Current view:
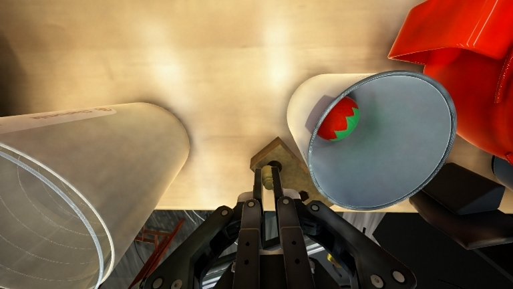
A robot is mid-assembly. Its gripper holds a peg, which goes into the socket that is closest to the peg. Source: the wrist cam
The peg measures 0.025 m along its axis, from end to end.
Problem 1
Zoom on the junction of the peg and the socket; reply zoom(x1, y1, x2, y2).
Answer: zoom(210, 130, 310, 230)
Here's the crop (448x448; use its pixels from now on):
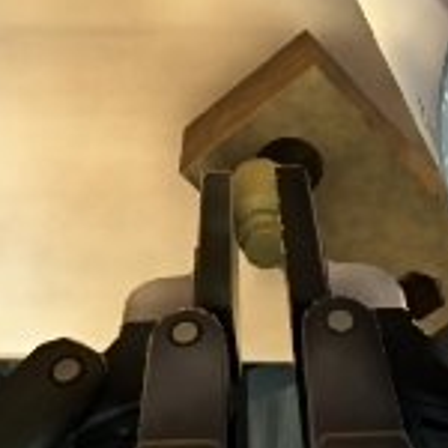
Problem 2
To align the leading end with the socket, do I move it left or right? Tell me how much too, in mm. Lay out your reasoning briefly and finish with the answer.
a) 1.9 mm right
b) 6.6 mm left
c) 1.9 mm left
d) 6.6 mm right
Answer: Leading end at [260, 184], socket at [288, 168]
Gap along the axis ≈ 2.2 mm
Pushed straight in, it lands at [259, 179]
Its miss has a component of 30.0 px left
Scale that way ≈ 4.54 px/mm
Offset = 30.0 / 4.54 = 6.6 mm
=> d
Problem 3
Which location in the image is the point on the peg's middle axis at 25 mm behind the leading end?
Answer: [264, 248]
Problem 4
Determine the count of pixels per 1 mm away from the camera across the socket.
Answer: 4.0
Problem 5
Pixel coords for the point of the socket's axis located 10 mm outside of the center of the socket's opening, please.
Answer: [292, 192]
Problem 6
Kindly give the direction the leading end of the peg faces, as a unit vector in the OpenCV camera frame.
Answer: [0.03, -0.34, 0.94]
